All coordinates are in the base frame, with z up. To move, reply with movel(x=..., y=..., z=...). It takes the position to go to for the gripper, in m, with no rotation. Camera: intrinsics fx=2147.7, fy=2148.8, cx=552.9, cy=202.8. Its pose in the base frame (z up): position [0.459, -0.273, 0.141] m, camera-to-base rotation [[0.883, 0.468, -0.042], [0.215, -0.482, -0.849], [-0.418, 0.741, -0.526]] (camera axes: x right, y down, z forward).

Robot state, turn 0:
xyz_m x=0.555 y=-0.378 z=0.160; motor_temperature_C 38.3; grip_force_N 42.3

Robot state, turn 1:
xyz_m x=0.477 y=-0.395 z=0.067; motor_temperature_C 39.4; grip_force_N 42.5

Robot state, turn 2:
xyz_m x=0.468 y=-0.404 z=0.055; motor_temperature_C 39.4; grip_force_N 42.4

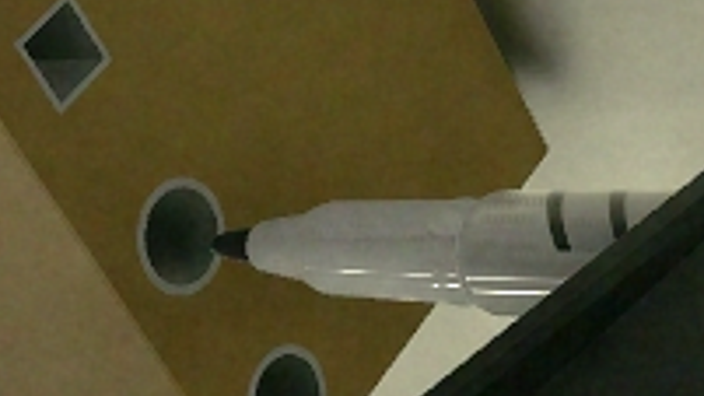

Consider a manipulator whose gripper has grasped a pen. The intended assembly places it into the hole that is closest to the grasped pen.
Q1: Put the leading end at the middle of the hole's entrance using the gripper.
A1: movel(x=0.465, y=-0.406, z=0.055)

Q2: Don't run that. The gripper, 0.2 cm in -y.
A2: movel(x=0.468, y=-0.406, z=0.055)

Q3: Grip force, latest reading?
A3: 42.4 N
